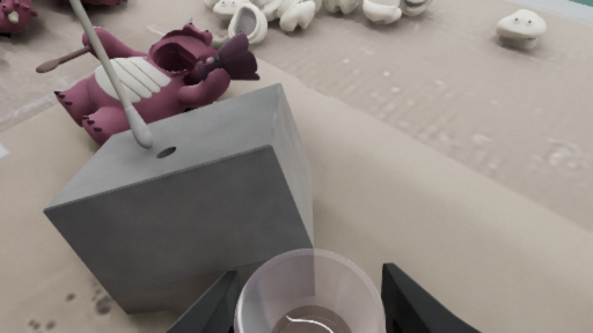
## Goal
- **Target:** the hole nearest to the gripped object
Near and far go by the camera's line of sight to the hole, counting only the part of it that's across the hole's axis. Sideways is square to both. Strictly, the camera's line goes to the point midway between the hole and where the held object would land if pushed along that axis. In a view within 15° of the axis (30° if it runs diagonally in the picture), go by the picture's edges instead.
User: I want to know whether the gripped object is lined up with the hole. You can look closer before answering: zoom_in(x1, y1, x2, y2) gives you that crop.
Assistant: zoom_in(80, 70, 200, 190)
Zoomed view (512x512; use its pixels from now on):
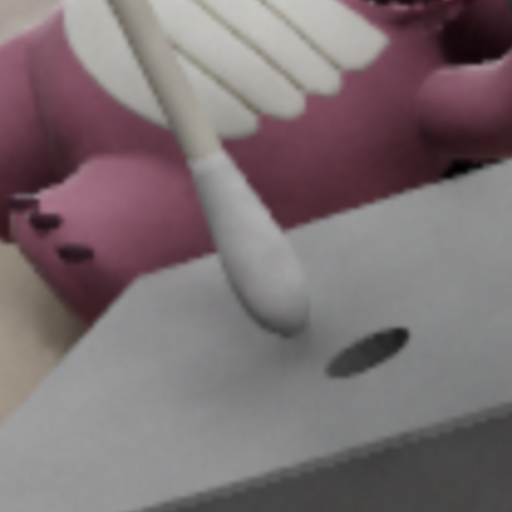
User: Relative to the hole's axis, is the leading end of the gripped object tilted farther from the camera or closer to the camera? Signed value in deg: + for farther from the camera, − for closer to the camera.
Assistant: -6
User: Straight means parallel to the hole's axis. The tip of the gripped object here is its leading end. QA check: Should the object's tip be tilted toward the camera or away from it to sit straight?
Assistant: The tip should be tilted 6° away from the camera.
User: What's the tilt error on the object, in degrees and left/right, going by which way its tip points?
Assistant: 3° left
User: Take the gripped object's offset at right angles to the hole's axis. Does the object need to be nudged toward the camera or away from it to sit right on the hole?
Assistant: Toward it
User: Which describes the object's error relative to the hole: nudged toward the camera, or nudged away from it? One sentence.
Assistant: It's nudged away from the camera.
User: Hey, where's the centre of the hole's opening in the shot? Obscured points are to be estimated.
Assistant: [368, 352]
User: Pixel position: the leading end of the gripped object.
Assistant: [295, 335]
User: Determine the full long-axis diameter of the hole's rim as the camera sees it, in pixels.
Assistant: 93 px
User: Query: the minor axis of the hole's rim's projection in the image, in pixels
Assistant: 31 px
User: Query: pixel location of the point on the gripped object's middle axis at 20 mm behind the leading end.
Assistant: [164, 73]
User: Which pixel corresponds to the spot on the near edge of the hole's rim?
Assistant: [376, 366]
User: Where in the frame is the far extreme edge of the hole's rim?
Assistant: [360, 339]
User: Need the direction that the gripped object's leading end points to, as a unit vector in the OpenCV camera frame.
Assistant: [0.31, 0.87, 0.38]
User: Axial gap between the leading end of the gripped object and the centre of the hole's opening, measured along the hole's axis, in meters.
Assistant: 0.0002 m
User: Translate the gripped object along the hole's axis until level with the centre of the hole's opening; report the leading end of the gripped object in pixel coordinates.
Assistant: [297, 338]
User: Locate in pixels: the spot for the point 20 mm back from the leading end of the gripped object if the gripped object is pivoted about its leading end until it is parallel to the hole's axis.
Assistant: [151, 83]
